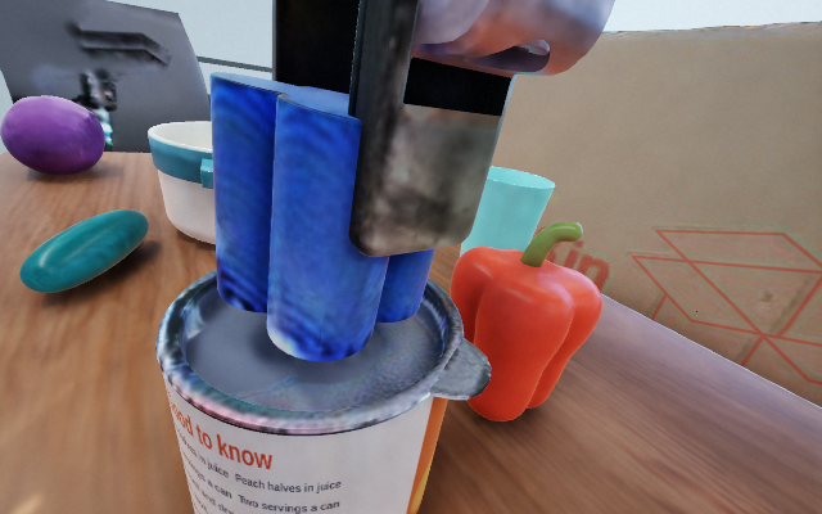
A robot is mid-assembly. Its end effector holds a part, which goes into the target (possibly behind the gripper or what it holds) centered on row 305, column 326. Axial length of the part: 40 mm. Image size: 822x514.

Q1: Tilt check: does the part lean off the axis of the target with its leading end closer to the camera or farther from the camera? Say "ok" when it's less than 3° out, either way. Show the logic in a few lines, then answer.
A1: If it were straight, the part would be seen about 58° from end-on
It's seen about 56° from end-on
Its top leans 58 - 56 = 2° closer to the camera, so its leading end points farther from the camera
Answer: ok
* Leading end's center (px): [325, 291]
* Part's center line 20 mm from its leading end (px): [336, 208]
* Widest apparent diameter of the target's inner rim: 268 px
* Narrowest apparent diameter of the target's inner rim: 157 px
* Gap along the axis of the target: 4.1 mm
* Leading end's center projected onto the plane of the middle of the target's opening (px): [325, 306]
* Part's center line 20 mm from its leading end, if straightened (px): [328, 206]
